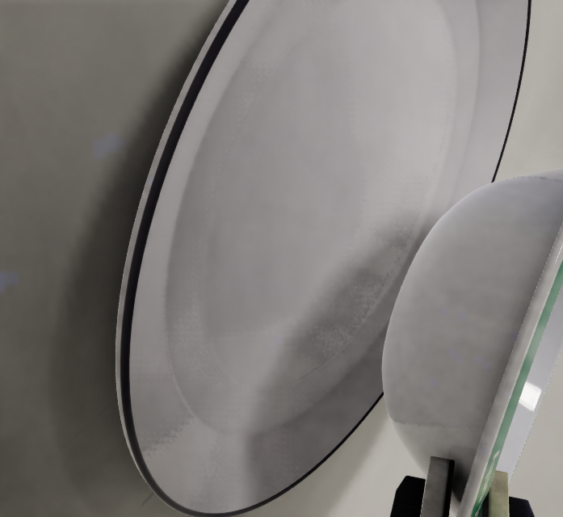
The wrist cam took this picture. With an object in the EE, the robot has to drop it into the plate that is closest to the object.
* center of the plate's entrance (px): (399, 221)
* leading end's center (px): (430, 300)
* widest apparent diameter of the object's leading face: 211 px
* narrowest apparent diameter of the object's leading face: 60 px
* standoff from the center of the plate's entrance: 12.1 mm
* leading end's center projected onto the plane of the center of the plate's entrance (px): (402, 286)
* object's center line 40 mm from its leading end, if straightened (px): (533, 350)
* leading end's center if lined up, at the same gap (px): (432, 236)
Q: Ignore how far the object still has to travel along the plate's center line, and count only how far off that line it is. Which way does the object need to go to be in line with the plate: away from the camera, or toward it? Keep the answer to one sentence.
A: It needs to go toward the camera.
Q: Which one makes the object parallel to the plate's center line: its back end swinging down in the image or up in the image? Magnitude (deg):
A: down, 4.4 degrees
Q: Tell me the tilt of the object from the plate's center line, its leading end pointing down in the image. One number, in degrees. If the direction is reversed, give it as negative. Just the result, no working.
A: 4.4
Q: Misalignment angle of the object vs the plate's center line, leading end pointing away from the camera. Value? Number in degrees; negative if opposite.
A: 1.1
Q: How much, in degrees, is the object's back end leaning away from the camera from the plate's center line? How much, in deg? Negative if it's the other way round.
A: -1.1
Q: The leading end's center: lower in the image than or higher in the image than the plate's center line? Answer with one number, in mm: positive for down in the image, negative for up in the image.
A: 19.8
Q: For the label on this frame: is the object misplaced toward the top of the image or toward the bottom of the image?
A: Bottom
